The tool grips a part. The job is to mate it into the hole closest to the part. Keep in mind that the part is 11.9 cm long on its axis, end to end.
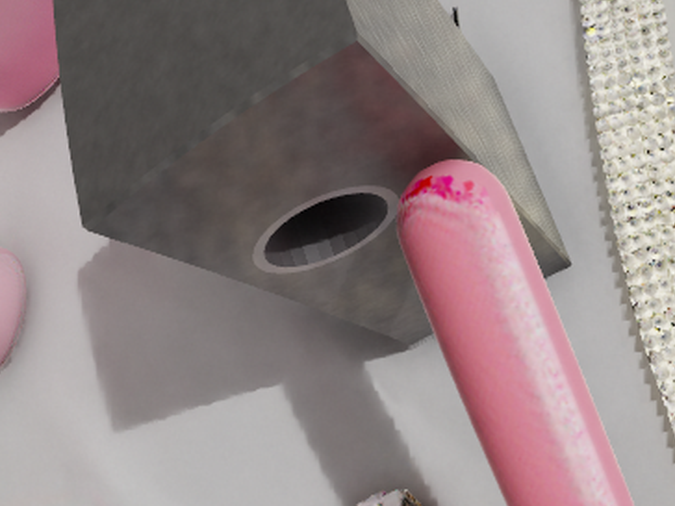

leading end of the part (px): [432, 166]
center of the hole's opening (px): [325, 231]
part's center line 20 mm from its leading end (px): [497, 324]
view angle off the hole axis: 62°
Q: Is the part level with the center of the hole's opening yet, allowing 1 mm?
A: yes
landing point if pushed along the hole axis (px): [430, 161]
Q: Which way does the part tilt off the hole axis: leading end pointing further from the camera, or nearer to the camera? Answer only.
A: nearer
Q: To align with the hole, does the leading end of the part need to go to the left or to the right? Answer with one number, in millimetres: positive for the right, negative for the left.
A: -13.8
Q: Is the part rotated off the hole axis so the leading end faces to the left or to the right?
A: left
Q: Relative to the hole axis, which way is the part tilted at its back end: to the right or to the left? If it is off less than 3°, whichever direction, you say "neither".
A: neither
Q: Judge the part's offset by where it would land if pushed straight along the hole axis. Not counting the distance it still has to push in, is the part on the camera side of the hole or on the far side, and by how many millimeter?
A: On the camera side, 6.7 mm.
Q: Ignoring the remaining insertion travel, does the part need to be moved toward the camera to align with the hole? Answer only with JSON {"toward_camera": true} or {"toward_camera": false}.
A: {"toward_camera": false}
